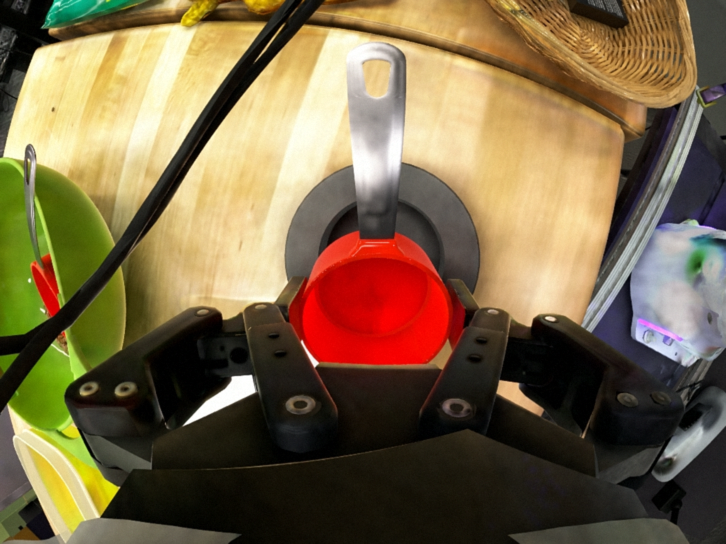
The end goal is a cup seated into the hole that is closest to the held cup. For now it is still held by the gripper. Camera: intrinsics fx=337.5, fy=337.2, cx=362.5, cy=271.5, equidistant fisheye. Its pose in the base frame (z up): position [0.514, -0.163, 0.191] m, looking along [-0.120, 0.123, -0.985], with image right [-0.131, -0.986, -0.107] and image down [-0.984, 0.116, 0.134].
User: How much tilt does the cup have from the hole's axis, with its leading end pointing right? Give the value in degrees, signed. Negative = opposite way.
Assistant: -7

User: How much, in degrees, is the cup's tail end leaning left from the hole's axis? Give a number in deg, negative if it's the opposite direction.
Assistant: -7

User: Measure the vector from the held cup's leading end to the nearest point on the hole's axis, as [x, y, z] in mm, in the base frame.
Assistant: [11.6, -4.5, 0.0]

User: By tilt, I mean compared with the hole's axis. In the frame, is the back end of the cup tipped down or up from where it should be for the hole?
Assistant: down

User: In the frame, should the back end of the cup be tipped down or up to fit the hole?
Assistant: up

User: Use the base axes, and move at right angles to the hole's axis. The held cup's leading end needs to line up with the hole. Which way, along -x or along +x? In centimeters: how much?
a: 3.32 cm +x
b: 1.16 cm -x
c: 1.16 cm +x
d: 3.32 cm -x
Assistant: c

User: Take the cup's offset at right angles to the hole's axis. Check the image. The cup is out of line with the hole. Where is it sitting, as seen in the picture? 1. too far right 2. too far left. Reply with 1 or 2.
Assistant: 2

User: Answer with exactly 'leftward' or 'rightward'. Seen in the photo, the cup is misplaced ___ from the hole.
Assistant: leftward

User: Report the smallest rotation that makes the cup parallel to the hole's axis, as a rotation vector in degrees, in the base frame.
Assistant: [-4, 19, 0]

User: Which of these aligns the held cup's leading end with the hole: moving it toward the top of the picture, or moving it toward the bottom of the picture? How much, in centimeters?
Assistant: 1.21 cm up

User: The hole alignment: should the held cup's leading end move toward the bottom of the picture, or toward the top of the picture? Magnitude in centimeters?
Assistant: 1.21 cm up
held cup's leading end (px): [373, 287]
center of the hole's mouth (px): [380, 260]
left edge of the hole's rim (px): [318, 259]
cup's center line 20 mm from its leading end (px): [375, 310]
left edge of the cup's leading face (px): [310, 289]
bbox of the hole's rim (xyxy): [318, 195, 444, 322]
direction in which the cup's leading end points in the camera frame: [-0.01, -0.43, 0.90]
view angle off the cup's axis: 28 deg
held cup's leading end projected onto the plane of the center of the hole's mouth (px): [374, 283]
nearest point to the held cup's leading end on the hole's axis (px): [379, 262]
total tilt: 19 deg
